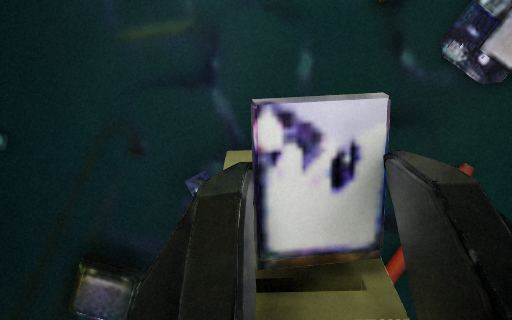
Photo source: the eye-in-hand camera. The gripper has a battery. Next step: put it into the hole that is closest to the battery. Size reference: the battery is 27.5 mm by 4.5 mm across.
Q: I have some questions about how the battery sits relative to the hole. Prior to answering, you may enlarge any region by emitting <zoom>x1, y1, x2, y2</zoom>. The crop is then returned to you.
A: <zoom>160, 20, 460, 320</zoom>
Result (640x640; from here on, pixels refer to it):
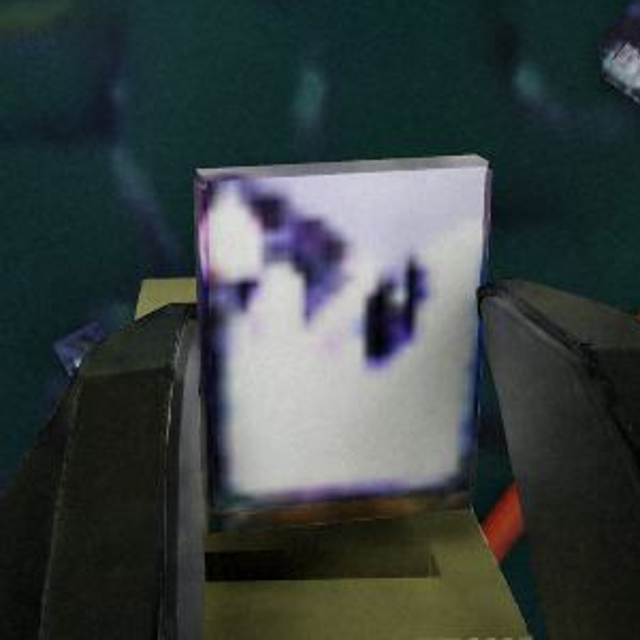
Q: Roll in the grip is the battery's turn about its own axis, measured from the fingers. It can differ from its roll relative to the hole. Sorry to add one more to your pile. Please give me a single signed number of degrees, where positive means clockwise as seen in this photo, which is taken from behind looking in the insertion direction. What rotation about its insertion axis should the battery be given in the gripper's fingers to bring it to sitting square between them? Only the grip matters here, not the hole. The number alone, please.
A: 9.5
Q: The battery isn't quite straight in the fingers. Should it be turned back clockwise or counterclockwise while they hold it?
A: It should be turned back clockwise, 9.5 degrees.
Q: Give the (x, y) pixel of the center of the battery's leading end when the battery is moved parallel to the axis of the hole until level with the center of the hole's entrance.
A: [337, 569]
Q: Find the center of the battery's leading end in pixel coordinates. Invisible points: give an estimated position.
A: [338, 513]
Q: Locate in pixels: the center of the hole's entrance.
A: [298, 564]
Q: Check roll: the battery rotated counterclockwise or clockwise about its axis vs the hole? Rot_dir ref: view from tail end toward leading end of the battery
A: Counterclockwise
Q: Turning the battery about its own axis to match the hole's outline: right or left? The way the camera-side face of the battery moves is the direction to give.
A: Left
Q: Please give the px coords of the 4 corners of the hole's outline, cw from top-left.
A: [162, 552], [431, 546], [442, 577], [160, 583]
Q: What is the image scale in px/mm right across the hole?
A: 9.5
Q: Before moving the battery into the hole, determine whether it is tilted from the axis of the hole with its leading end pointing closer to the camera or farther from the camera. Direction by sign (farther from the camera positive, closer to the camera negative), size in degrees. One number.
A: -0.4
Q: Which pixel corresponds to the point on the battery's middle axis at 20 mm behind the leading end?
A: [340, 329]
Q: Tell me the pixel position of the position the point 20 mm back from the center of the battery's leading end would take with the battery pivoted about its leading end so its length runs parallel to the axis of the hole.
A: [340, 330]
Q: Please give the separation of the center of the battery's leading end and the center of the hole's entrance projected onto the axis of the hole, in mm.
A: 6.5
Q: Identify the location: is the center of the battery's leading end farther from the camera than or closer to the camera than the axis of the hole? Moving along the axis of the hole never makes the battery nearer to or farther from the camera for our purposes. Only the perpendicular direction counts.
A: Closer
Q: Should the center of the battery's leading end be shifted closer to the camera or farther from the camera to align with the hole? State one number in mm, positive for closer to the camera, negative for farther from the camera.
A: -0.7
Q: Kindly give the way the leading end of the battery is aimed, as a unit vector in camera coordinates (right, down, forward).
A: [0.02, 0.95, 0.30]
